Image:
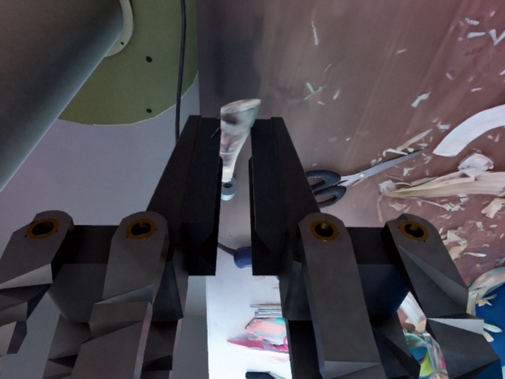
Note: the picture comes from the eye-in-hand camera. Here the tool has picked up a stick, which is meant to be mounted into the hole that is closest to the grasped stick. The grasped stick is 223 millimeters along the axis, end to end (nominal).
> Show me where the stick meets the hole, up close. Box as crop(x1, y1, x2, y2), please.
crop(170, 140, 270, 240)
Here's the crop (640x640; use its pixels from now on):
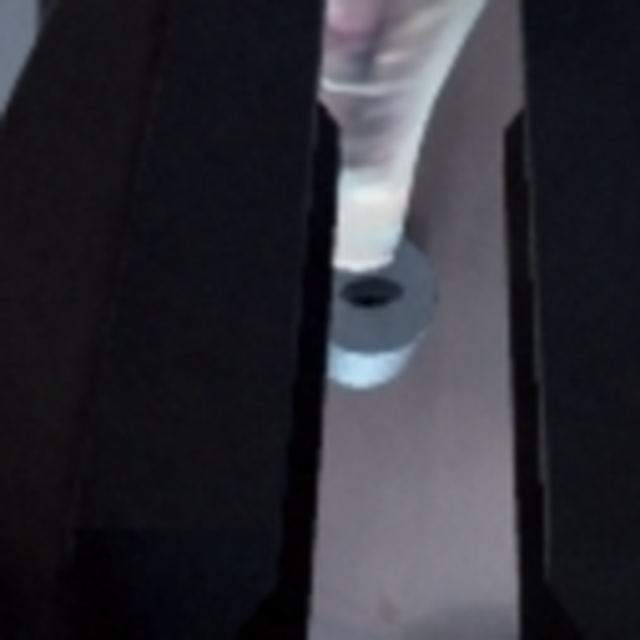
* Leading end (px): (361, 258)
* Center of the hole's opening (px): (371, 292)
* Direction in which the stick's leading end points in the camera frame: [-0.10, 0.06, 0.99]
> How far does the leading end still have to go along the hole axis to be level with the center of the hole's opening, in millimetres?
Unclear from nearly end-on: about 6 to 40 mm. A side view would help.
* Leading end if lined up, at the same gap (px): (375, 276)
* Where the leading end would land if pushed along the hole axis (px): (358, 274)
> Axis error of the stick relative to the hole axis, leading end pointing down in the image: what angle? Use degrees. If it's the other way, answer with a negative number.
-4
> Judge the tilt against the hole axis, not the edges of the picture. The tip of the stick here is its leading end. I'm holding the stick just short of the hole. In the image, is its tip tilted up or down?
Up
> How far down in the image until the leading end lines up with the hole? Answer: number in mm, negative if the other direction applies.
2.8
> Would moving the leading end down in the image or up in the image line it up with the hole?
Down
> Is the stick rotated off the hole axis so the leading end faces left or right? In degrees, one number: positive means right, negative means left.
1
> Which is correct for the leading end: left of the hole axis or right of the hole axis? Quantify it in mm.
Left, 2.2 mm
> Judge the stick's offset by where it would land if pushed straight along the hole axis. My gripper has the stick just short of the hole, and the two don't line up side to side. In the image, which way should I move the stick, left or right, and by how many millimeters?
Right, 2.2 mm
